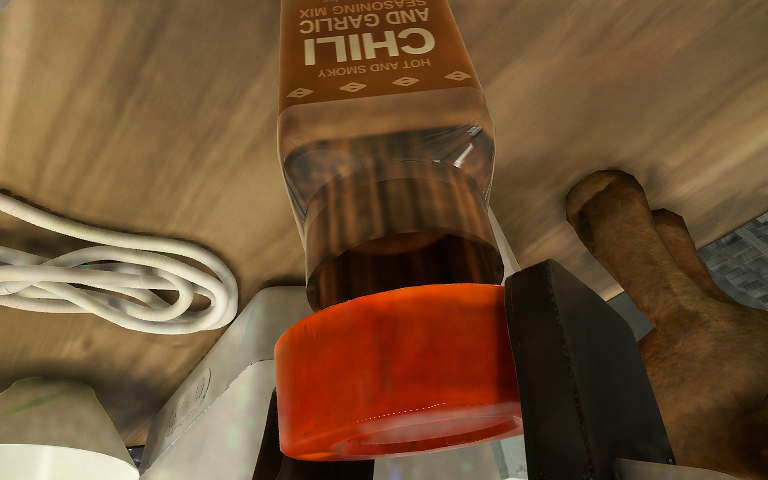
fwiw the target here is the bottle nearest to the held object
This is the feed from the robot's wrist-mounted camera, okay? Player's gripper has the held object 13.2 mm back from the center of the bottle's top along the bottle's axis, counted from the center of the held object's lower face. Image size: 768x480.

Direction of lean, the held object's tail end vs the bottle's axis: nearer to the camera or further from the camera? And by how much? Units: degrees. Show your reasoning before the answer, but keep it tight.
If it were straight, the held object would be seen about 63° from end-on
It's seen about 72° from end-on
Its tail end leans 72 - 63 = 9° further from the camera, so its leading end points nearer to the camera
Final answer: Further, 9°

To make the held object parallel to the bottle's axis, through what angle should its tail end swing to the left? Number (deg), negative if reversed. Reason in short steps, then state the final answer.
Leading end at (412, 340)
10 mm back along its center line: (422, 402)
If it were straight, that would be at (421, 399)
The difference has a component of 0.1 px to the left
At about 6.5 px/mm, that's 0.1 / 6.5 = 0.0 mm
Its tail end leans asin(0.0 / 10) = 0° that way
Final answer: 0

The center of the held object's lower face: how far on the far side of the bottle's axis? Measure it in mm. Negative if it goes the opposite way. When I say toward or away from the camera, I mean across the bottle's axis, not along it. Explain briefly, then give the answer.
Leading end at (412, 340), bottle at (405, 289)
Gap along the axis ≈ 13.2 mm
Pushed straight on, it lands at (402, 274)
Its miss has a component of 15.0 px nearer to the camera
Scale that way ≈ 2.96 px/mm
Offset = 15.0 / 2.96 = 5.1 mm
Final answer: -5.1

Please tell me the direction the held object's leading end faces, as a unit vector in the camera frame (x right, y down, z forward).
[-0.12, -0.86, 0.49]

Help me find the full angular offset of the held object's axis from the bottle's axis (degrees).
9°
